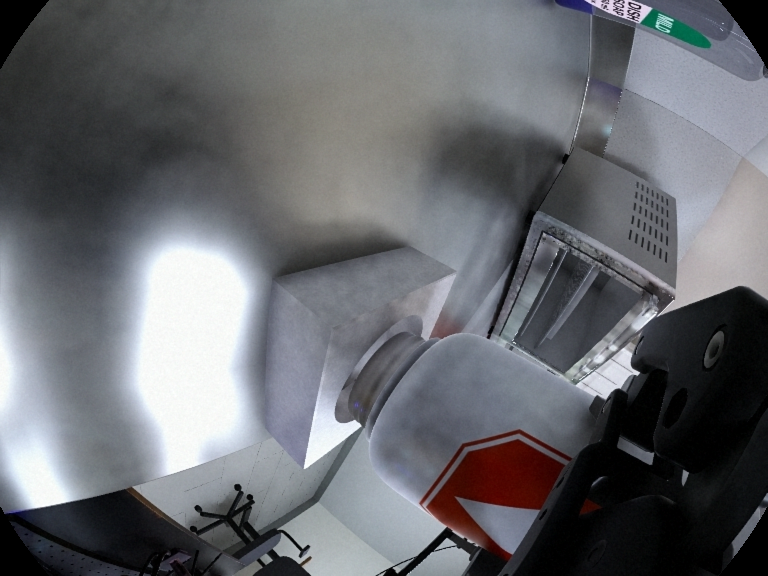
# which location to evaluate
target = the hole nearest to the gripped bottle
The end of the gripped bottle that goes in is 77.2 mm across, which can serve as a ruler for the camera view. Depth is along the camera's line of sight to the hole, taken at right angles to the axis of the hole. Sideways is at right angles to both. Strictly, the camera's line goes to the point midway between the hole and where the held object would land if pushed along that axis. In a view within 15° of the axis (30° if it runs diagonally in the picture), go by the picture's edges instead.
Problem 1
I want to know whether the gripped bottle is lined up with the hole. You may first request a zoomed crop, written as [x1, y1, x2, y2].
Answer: [300, 246, 630, 576]
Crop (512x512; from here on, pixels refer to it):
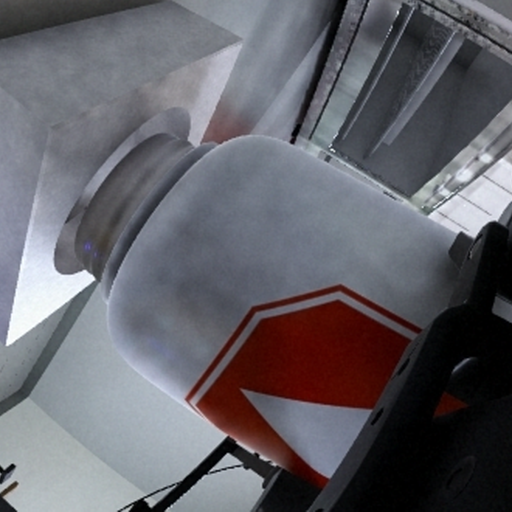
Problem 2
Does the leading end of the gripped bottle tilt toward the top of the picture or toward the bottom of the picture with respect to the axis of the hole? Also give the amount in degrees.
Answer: 2 deg down
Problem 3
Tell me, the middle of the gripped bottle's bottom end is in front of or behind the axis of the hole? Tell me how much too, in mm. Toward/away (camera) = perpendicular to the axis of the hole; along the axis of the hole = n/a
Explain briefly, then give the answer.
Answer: Leading end at [128, 200], hole at [128, 195]
Gap along the axis ≈ 3.7 mm
Pushed straight in, it lands at [121, 195]
Its miss has a component of 5.9 px toward the viewer
Scale that way ≈ 0.83 px/mm
Offset = 5.9 / 0.83 = 7.1 mm
Answer: 7.1 mm in front
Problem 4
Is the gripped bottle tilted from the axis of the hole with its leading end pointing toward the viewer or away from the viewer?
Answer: Away
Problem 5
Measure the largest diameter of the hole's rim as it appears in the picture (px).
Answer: 207
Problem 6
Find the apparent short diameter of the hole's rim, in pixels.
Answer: 65
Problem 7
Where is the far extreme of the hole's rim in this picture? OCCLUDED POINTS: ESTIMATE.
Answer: [148, 211]
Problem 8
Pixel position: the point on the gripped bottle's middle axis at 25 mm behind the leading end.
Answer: [185, 239]
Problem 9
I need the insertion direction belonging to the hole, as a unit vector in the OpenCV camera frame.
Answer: [-0.76, -0.48, 0.44]
